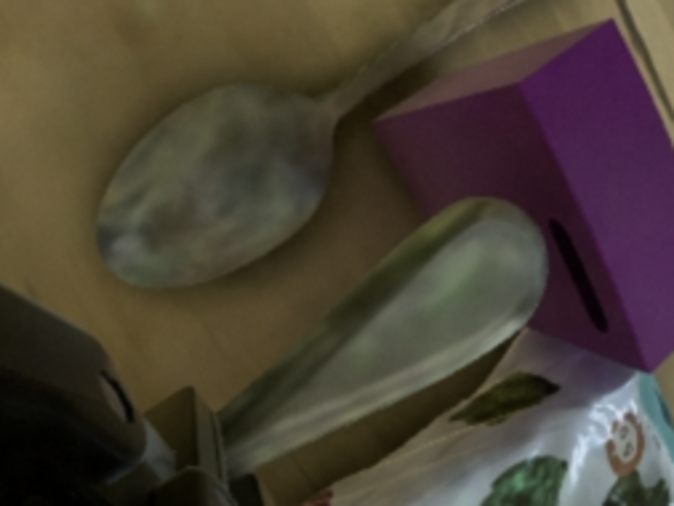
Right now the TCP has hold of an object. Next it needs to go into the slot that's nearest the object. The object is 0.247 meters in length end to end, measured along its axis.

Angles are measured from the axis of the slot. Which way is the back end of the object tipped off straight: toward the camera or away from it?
The back end is tipped away from the camera.
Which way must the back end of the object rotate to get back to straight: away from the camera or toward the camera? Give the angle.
Toward the camera, 4°
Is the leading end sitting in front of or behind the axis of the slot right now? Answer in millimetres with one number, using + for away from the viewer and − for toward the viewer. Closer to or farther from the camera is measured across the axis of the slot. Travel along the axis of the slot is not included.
-11
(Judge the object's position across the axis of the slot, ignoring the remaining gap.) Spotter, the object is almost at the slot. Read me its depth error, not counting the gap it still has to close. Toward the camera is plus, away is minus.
+11 mm
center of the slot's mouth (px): (579, 277)
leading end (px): (537, 229)
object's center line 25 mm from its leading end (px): (427, 312)
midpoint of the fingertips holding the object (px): (186, 473)
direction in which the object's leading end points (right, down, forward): [0.82, -0.57, -0.03]
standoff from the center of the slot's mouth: 6 mm
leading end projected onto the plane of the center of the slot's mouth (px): (562, 210)
